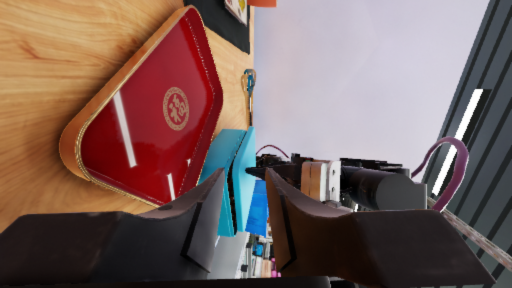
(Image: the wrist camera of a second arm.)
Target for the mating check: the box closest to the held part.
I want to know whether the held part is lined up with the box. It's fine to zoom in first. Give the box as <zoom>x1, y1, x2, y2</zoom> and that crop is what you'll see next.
<zoom>150, 70, 350, 270</zoom>
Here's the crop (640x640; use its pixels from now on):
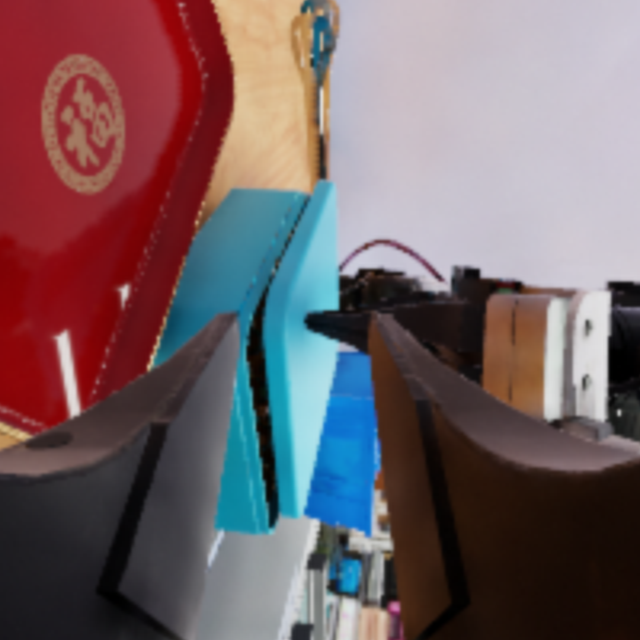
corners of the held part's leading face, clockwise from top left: [322, 171], [326, 349], [281, 532], [260, 305]
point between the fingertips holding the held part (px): [307, 323]
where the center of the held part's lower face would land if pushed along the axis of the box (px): [297, 334]
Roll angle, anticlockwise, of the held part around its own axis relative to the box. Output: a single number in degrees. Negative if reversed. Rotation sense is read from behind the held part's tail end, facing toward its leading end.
-2
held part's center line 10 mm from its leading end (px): [317, 335]
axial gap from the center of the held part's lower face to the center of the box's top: 5.1 mm
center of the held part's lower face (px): [303, 334]
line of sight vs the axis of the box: 79 deg
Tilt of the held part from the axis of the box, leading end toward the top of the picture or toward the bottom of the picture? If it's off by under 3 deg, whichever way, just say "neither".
neither
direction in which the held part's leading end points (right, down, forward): [-0.99, -0.06, 0.13]
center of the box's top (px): [293, 350]
